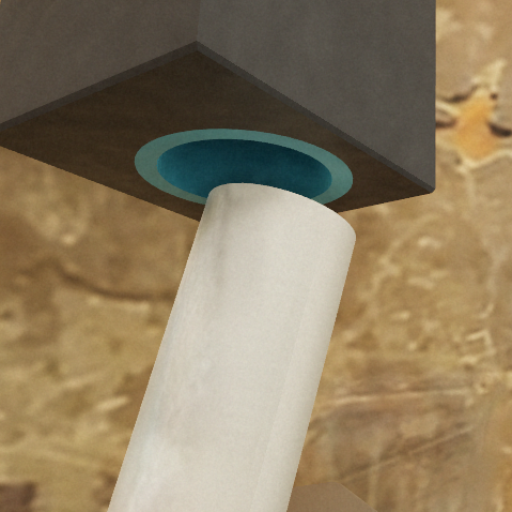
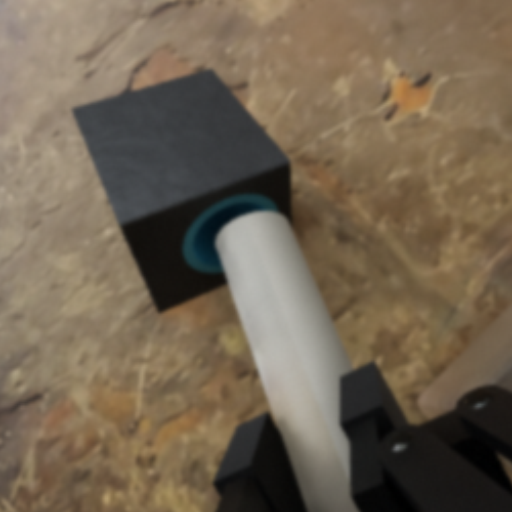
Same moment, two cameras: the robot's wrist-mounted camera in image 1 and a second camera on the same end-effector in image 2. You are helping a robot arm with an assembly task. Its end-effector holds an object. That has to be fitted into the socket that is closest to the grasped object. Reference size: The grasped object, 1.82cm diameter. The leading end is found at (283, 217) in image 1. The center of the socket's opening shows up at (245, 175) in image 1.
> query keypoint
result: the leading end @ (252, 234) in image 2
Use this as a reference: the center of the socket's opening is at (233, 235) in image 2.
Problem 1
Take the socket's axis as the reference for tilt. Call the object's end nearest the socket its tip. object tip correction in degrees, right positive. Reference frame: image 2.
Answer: -10

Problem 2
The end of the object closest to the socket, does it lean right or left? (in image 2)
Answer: It leans right.

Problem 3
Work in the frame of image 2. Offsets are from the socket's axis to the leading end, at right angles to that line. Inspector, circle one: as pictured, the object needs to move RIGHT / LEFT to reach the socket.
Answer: Left

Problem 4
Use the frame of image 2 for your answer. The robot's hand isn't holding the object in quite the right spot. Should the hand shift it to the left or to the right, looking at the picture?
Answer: It should shift it to the left.

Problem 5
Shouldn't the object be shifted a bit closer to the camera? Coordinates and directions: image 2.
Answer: No

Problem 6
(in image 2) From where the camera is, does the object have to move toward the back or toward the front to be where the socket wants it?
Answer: back

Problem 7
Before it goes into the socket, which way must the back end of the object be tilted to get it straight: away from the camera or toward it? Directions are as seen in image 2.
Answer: The back end must be tilted 6° toward the camera.
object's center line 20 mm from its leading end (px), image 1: (236, 380)
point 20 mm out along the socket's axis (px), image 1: (233, 340)
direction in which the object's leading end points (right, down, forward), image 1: [0.24, -0.93, 0.29]
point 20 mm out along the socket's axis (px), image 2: (269, 293)
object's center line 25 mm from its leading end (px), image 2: (288, 326)
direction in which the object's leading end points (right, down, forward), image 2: [-0.34, -0.80, 0.49]
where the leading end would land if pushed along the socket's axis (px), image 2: (243, 221)
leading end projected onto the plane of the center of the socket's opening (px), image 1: (285, 178)
